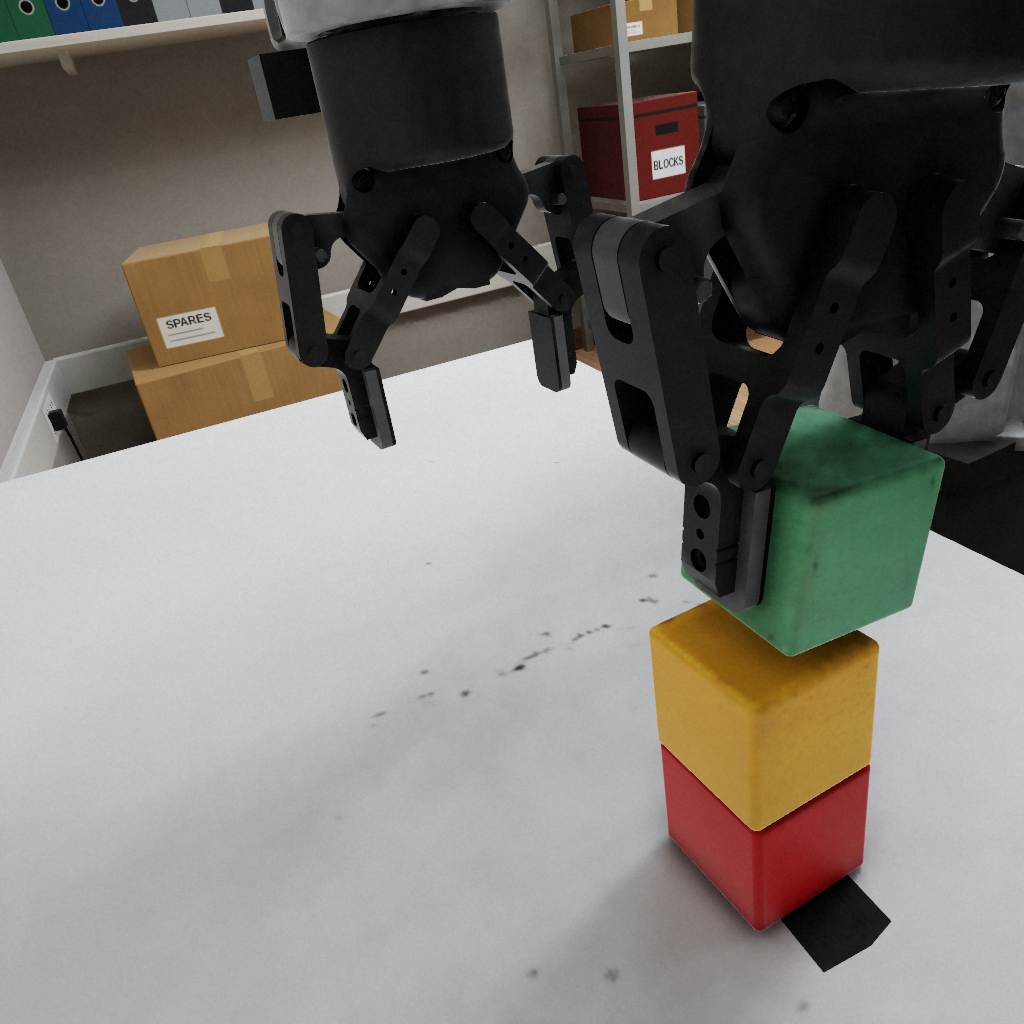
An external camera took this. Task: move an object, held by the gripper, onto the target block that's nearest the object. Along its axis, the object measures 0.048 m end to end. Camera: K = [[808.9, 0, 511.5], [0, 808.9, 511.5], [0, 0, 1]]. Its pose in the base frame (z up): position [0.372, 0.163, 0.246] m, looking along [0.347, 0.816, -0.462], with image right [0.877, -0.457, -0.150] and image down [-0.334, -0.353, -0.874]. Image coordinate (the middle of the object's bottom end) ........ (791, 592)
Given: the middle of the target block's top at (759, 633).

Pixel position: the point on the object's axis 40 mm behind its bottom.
(809, 470)
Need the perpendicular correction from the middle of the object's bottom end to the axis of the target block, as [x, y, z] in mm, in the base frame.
[-14.1, -1.9, 0.0]
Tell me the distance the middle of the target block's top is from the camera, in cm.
25.0 cm
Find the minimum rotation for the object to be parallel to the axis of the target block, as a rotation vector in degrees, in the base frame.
[-3, -5, 0]
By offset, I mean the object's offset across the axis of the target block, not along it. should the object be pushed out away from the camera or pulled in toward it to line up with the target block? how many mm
pulled in toward the camera, 11 mm
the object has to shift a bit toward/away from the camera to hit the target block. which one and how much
toward, 11 mm
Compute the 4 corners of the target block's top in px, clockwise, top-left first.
(646, 626), (763, 571), (882, 640), (753, 710)
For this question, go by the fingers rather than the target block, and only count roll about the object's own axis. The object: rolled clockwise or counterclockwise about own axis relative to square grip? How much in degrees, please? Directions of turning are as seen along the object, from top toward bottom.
clockwise, 1 deg
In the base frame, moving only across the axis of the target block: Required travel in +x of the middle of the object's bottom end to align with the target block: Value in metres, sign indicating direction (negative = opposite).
-0.014
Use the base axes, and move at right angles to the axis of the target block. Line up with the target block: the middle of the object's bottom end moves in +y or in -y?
-y
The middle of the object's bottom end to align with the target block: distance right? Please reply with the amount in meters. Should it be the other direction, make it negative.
-0.009
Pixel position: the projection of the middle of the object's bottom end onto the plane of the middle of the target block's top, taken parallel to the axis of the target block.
(790, 612)
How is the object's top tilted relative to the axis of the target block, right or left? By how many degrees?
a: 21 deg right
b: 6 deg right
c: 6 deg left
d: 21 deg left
b
